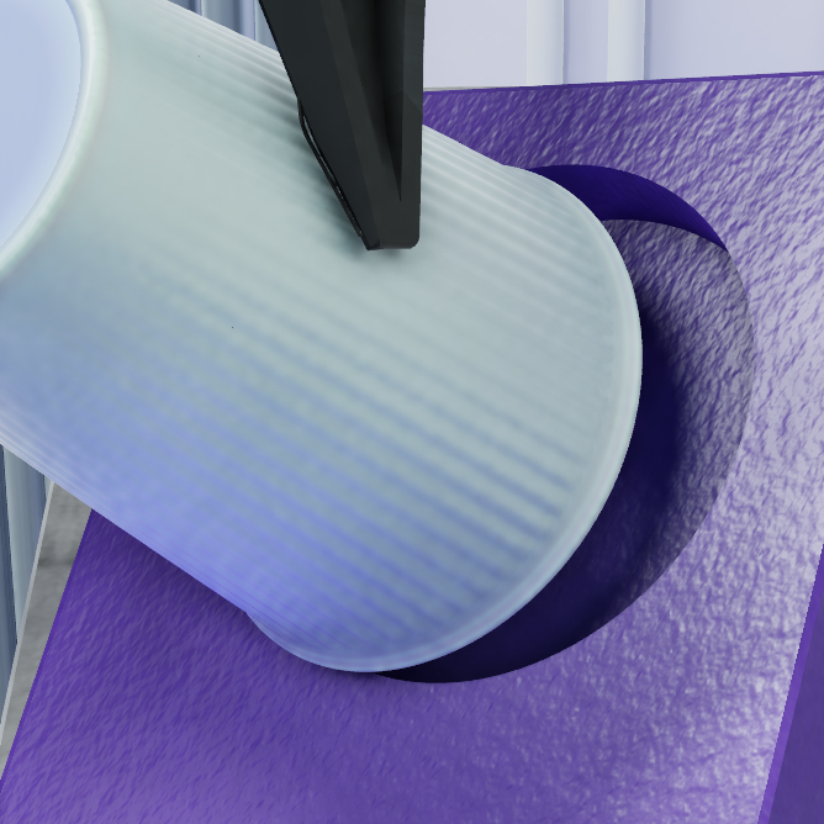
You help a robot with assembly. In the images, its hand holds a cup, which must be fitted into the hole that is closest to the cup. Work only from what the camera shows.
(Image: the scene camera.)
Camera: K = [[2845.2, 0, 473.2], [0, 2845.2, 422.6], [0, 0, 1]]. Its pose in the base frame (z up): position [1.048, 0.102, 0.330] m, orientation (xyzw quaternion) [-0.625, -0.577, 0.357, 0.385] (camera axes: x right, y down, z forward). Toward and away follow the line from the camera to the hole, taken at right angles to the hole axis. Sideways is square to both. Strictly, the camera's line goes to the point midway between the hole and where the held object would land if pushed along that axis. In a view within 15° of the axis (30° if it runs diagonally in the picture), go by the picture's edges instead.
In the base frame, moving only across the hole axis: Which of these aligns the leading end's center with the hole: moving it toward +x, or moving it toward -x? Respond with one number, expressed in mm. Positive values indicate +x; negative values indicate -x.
3.1
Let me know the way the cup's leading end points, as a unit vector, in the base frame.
[-0.46, 0.61, -0.64]
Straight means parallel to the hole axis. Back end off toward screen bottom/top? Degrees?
Toward screen bottom, 7°
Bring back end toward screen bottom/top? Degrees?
Toward screen top, 7°
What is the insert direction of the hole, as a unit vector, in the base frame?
[-0.44, 0.53, -0.73]
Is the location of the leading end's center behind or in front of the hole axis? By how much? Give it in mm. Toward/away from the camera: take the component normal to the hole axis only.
Behind, 6.2 mm
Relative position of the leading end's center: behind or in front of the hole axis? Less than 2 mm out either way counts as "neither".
Behind
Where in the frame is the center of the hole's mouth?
(494, 414)
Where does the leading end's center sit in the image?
(419, 415)
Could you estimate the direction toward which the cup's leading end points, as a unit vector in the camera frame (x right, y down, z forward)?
[0.57, 0.35, 0.74]
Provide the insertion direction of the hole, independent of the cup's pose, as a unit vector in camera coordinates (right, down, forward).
[0.49, 0.44, 0.75]
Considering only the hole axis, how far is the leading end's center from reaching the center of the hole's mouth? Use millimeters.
6.1 mm
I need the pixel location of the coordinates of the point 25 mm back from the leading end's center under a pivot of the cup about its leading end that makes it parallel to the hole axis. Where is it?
(335, 342)
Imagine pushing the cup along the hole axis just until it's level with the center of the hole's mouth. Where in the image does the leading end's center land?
(439, 432)
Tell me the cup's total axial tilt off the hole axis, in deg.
7°
